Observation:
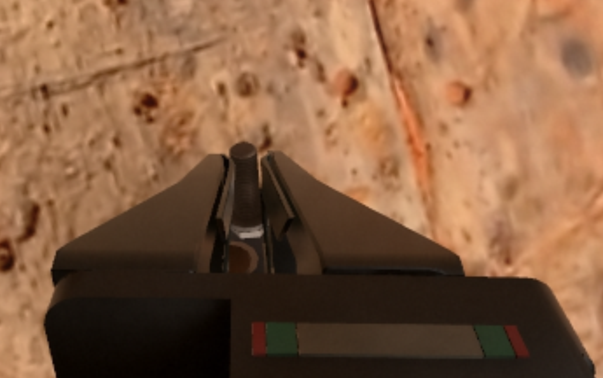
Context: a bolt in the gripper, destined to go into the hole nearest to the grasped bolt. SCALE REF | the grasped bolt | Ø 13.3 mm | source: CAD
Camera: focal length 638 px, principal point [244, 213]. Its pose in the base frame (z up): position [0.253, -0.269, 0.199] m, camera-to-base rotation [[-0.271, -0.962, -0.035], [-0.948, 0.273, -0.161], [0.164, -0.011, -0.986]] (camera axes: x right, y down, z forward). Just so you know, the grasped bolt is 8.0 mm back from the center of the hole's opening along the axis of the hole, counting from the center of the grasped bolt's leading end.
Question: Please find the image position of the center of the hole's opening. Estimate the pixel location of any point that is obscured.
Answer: [221, 262]
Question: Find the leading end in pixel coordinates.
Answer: [249, 228]
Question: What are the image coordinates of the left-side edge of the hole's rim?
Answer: [191, 267]
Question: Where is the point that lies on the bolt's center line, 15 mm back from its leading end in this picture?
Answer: [245, 184]
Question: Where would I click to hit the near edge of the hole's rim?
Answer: [224, 281]
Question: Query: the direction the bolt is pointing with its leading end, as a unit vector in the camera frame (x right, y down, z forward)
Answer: [0.06, 0.75, 0.66]
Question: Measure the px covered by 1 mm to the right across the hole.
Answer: 3.6
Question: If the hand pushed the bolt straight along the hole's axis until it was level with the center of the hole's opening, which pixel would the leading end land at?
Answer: [252, 251]
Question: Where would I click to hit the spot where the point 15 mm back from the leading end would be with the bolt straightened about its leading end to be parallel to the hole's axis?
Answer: [242, 180]
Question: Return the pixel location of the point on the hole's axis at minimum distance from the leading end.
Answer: [217, 239]
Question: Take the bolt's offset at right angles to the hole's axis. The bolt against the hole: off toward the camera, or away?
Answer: away
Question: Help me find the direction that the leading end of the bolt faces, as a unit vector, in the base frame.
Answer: [-0.76, 0.04, -0.64]
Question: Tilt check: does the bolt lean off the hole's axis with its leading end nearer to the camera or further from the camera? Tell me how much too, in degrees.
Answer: 8° further
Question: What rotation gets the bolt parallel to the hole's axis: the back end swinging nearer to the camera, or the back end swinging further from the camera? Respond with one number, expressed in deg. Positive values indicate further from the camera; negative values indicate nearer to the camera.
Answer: 8
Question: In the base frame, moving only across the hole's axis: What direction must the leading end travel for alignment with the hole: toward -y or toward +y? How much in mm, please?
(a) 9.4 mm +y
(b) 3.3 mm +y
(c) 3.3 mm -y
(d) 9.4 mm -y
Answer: a
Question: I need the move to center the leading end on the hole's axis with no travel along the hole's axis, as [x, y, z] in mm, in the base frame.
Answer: [-0.4, 9.4, 1.0]
